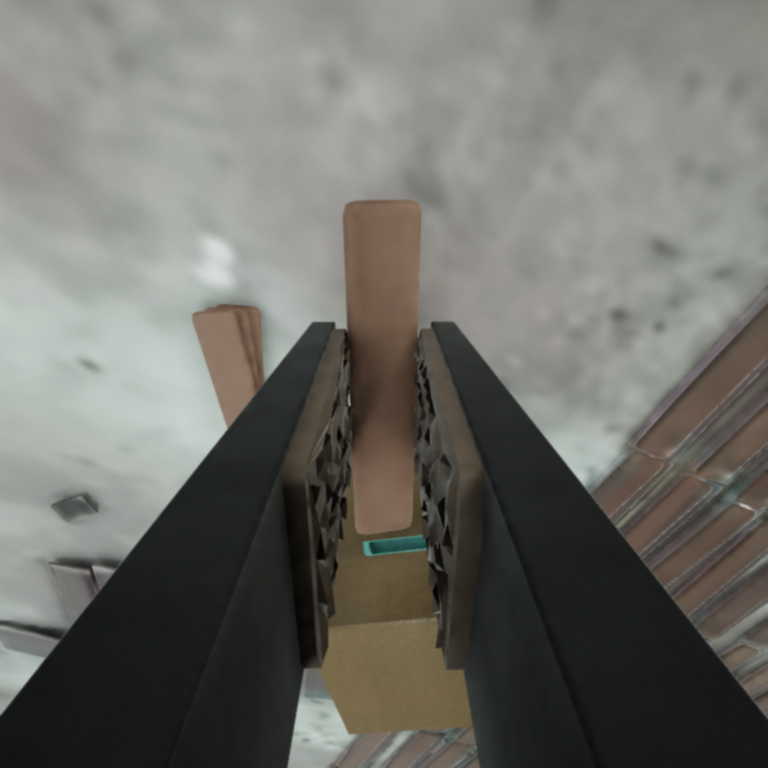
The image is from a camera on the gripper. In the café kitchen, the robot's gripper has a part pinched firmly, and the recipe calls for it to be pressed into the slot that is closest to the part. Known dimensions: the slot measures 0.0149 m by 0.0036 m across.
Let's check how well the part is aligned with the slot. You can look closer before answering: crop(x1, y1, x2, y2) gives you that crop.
crop(150, 330, 500, 680)
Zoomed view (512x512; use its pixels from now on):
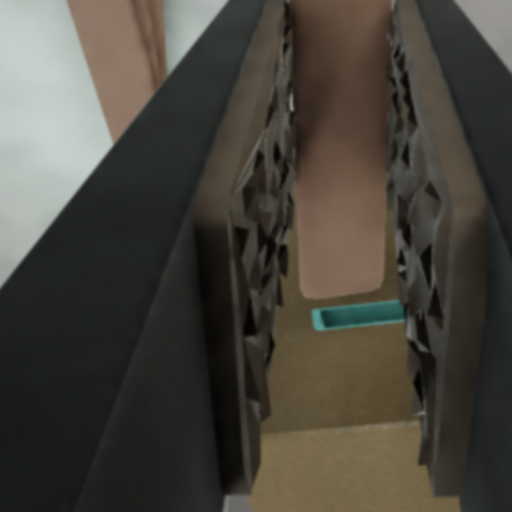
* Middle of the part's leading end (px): (343, 295)
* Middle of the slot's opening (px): (365, 314)
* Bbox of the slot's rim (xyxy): [319, 300, 410, 327]
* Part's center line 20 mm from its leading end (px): (342, 179)
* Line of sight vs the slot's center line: 41°
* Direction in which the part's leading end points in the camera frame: [0.00, 0.91, 0.42]
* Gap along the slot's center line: 10 mm
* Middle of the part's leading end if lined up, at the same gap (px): (353, 268)
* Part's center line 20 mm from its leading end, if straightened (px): (315, 189)
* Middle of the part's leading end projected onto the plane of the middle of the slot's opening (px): (355, 341)

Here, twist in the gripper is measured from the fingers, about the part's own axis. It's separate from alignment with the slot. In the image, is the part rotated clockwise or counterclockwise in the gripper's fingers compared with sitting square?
counterclockwise

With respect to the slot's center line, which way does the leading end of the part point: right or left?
Left

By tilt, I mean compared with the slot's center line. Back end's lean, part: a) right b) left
a

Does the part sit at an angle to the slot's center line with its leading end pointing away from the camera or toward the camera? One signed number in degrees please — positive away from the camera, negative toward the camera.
-3

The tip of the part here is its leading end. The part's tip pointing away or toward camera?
toward

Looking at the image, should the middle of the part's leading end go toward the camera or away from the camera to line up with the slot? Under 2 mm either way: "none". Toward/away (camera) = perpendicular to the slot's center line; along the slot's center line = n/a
Away

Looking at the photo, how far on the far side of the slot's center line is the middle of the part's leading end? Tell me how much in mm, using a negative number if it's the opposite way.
-5

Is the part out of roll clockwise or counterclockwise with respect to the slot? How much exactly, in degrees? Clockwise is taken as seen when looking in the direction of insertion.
13° counterclockwise

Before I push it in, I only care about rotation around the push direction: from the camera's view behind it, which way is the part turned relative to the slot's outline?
Counterclockwise
